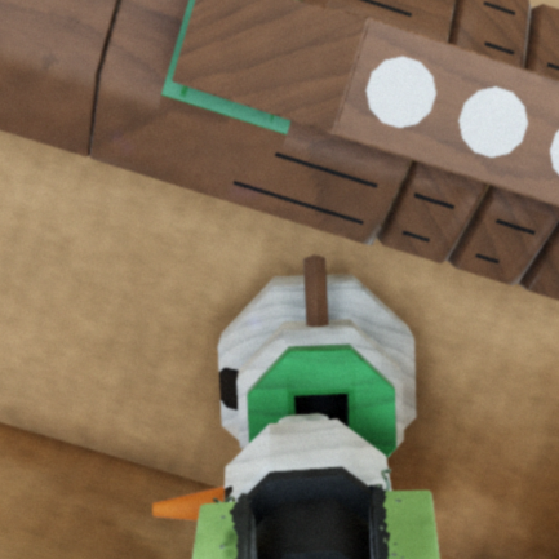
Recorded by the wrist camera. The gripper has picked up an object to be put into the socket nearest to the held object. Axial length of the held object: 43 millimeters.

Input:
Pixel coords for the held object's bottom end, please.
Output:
[304, 428]
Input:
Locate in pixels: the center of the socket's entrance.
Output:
[322, 422]
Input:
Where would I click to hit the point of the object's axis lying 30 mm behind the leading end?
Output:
[310, 542]
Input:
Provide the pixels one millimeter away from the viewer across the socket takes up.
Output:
5.7
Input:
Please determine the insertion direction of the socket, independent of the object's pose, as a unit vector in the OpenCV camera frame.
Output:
[-0.06, -0.15, 0.99]
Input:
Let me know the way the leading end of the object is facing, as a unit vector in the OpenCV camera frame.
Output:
[-0.07, -0.44, 0.90]
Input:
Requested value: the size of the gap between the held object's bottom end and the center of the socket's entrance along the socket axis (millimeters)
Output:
5 mm
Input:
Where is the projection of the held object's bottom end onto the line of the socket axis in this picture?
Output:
[323, 431]
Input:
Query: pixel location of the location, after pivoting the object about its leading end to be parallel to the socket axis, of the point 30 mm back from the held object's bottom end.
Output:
[307, 485]
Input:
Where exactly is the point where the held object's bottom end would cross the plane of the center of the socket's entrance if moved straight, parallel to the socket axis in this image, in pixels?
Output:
[303, 419]
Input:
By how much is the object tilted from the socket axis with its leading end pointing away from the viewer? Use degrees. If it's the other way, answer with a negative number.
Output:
-17
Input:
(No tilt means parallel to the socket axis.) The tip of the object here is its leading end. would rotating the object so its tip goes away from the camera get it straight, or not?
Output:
yes
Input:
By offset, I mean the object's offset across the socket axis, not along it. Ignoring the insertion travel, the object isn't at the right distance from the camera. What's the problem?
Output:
It's too close to the camera.
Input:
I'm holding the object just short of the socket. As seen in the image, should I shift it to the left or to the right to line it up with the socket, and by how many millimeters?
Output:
To the right, 3 mm
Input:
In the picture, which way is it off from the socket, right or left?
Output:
left
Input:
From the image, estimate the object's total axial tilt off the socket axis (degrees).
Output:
17°
